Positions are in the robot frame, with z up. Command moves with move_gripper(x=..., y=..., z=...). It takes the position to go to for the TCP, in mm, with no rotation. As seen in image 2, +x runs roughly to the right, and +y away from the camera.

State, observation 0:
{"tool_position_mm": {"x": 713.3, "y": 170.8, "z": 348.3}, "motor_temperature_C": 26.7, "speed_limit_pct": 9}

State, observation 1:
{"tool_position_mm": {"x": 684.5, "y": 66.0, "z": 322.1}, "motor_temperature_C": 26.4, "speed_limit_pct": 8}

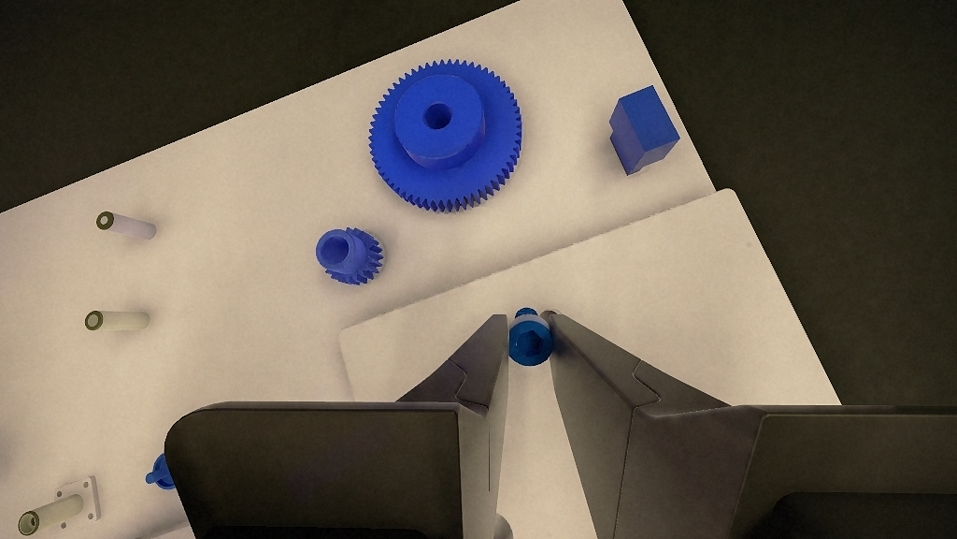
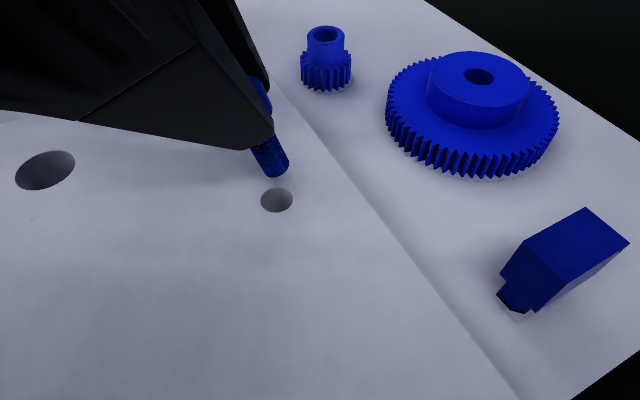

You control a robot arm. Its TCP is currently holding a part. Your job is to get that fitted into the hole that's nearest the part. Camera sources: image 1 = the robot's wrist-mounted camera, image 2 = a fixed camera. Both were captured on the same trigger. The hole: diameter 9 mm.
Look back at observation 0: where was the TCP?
{"x": 713.3, "y": 170.8, "z": 348.3}
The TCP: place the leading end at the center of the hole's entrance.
move_gripper(x=683.9, y=57.4, z=317.6)
